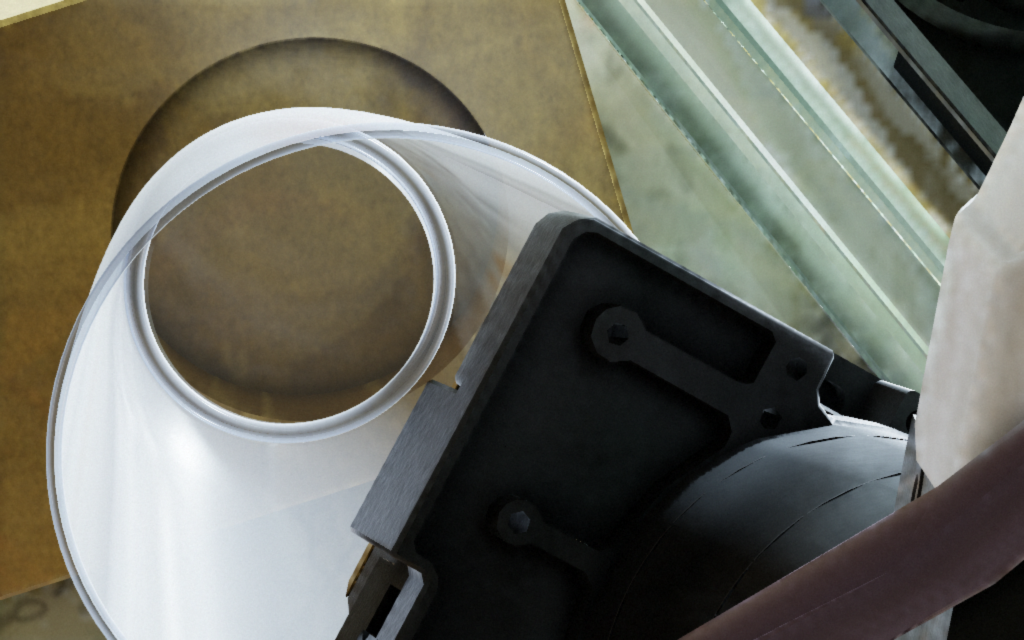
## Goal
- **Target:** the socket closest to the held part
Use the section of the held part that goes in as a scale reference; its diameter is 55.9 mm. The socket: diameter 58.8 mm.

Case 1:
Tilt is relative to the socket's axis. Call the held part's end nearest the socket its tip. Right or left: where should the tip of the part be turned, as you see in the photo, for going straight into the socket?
right
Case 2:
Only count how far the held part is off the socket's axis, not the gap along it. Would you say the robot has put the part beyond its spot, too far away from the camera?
Yes
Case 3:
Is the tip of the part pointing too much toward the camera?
No
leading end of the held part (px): (289, 279)
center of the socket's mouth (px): (311, 232)
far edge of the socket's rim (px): (362, 413)
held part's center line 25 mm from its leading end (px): (310, 319)
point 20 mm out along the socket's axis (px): (322, 269)
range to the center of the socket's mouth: 56.6 cm
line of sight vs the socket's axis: 16 deg
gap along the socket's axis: 3 mm
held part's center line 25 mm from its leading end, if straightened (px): (302, 329)
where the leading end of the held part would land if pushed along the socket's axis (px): (287, 274)
